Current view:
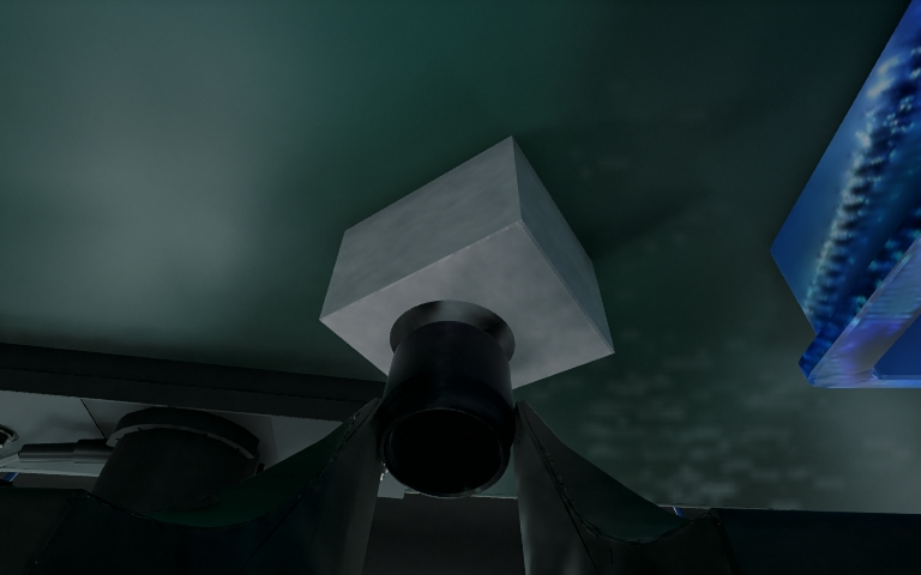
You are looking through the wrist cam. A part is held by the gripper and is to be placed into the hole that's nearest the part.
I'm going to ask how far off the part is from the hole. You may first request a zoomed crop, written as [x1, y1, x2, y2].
[290, 220, 640, 570]
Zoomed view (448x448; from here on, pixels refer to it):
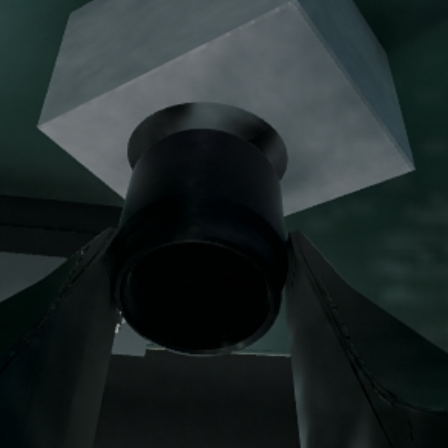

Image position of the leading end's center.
(205, 191)

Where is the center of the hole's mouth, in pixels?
(207, 159)

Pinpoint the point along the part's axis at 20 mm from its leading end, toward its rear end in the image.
(202, 246)

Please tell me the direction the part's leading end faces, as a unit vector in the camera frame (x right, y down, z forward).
[0.02, -0.47, 0.88]

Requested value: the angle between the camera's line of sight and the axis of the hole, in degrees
50

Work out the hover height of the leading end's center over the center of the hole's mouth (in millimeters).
5

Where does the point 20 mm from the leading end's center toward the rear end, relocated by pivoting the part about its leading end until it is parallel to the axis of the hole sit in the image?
(203, 262)

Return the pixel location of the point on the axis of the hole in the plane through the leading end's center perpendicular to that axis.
(206, 176)

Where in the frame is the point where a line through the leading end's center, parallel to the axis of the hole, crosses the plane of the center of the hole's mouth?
(206, 174)

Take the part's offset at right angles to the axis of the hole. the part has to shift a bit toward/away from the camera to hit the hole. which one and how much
toward, 6 mm

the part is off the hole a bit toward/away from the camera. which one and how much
away, 6 mm

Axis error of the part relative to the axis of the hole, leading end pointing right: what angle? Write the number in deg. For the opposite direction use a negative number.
1

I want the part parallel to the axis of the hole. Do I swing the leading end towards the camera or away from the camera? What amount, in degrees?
15 degrees towards

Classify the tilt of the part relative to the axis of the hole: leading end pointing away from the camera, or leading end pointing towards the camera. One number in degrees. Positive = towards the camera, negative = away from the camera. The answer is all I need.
-15
